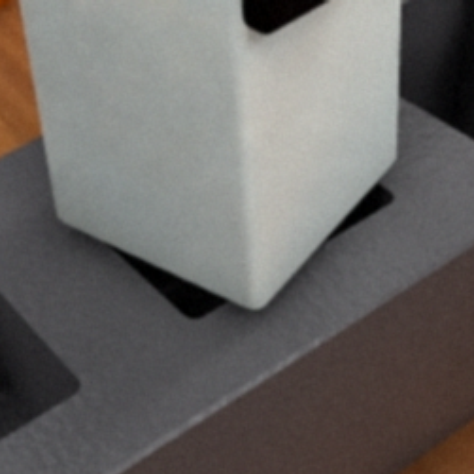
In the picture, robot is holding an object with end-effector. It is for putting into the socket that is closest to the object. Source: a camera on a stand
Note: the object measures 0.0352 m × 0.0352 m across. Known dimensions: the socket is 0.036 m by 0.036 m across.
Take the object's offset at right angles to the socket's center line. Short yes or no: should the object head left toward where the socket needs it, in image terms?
Yes

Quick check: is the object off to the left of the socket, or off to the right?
It's off to the right.

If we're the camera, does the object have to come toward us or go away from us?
away from us

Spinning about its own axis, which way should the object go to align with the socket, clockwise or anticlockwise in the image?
It should go clockwise.

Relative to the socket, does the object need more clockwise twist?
Yes.
